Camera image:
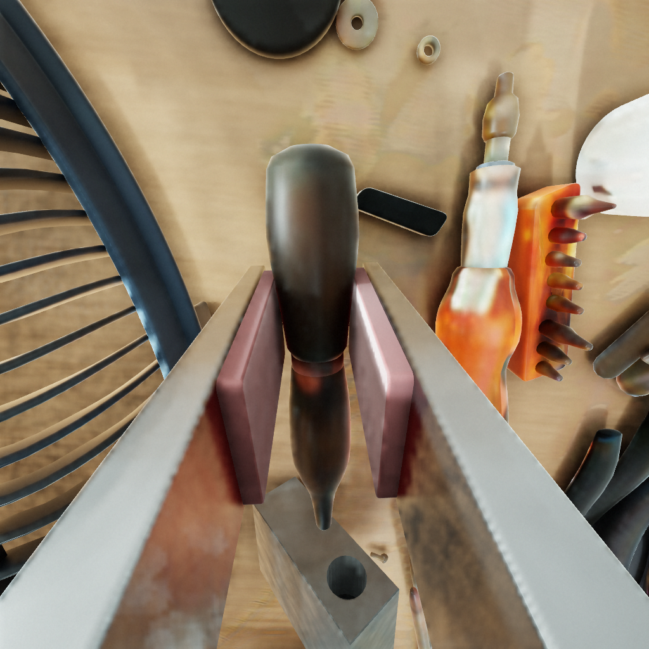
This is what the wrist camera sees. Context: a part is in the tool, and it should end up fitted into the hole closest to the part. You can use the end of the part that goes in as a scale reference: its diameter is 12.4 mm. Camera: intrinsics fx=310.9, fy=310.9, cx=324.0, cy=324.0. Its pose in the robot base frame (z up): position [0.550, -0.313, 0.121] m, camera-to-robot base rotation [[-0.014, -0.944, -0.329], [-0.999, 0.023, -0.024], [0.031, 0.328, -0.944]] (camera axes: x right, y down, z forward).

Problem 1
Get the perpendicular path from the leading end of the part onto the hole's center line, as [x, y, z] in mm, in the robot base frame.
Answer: [0.0, -7.8, -2.9]

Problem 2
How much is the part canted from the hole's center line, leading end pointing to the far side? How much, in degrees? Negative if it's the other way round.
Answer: 2

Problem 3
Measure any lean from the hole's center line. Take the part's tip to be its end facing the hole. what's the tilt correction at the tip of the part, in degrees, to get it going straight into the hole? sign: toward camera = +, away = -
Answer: +2°

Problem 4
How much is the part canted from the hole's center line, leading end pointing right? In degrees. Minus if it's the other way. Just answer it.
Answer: 1

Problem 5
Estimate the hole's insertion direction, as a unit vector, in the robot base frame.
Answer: [-1.00, 0.00, 0.00]

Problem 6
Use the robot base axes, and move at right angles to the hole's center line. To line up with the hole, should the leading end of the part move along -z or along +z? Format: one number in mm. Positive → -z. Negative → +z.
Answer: 3

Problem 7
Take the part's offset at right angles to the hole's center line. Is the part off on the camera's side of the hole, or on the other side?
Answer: the camera's side

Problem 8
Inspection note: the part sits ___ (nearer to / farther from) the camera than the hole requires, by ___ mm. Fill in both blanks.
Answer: Nearer to, 3 mm

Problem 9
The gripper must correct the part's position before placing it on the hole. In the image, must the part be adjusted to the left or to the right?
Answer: To the right

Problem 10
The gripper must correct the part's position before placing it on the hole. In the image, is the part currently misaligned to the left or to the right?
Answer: To the left

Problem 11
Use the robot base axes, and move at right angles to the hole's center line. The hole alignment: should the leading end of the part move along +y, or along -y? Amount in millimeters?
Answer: -y, 8 mm

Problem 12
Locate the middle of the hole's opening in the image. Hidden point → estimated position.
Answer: (346, 576)

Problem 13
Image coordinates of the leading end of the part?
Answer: (323, 525)

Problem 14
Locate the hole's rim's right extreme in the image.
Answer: (366, 576)

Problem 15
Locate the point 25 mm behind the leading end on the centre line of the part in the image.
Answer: (321, 464)

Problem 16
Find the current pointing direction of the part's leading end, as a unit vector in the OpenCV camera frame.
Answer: [0.02, 0.93, 0.36]

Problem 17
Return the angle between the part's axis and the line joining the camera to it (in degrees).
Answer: 36°

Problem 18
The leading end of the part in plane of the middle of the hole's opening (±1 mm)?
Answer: No

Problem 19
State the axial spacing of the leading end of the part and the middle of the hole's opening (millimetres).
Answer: 29 mm

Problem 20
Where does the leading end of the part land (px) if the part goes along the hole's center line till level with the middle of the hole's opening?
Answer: (325, 586)
